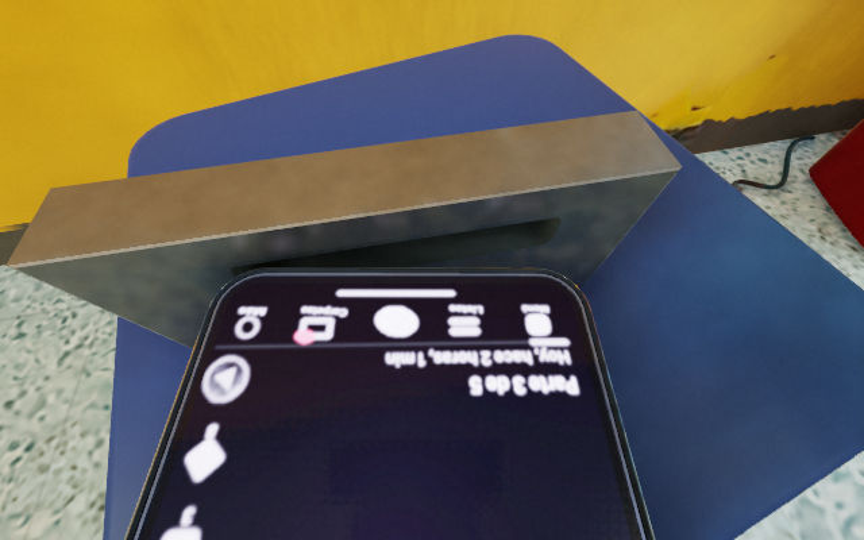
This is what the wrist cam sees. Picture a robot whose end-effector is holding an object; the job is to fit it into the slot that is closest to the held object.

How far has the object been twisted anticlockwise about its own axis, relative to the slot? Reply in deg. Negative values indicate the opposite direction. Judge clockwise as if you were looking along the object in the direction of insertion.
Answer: -3
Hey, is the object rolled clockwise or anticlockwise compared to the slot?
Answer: Clockwise
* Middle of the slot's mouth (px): (403, 255)
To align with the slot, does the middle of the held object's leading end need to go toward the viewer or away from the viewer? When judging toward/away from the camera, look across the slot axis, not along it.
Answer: Away
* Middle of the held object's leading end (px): (405, 275)
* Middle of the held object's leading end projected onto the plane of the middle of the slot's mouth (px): (401, 250)
